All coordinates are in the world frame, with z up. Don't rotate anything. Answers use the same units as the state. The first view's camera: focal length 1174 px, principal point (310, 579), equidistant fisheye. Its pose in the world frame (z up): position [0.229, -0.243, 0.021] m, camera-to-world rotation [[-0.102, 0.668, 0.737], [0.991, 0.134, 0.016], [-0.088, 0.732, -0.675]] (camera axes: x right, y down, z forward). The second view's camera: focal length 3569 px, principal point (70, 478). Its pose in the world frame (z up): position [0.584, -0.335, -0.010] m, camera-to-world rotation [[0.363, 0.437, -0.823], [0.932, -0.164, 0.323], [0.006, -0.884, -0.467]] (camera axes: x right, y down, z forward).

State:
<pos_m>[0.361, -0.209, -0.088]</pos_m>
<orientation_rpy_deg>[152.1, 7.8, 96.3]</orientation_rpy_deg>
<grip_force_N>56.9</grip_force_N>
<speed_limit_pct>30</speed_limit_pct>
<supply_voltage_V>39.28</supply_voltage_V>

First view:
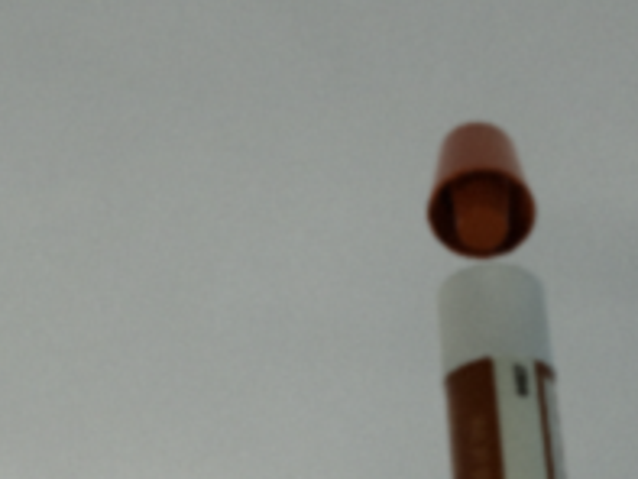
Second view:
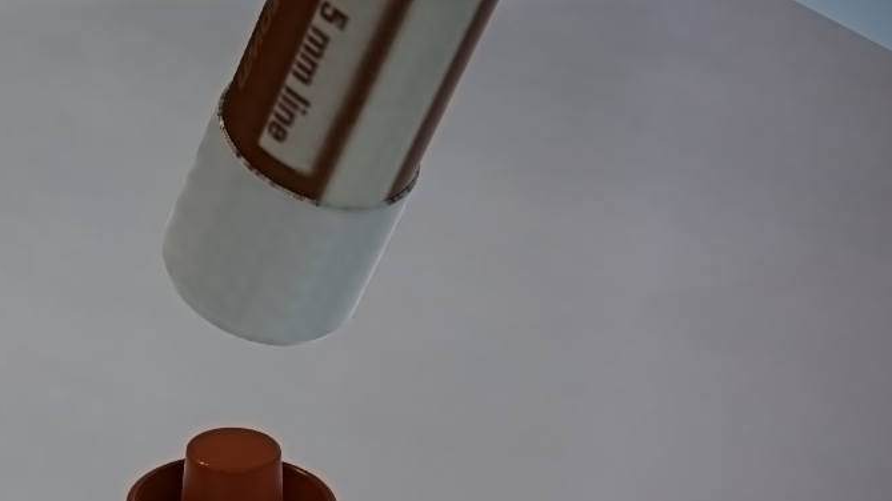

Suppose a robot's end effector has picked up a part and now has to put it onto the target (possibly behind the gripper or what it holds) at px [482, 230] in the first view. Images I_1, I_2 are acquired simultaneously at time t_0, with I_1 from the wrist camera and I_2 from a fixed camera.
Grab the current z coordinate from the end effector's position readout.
-0.088 m
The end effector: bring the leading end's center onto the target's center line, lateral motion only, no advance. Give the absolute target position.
[0.360, -0.210, -0.088]
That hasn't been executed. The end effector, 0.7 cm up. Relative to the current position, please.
[0.000, 0.000, 0.007]
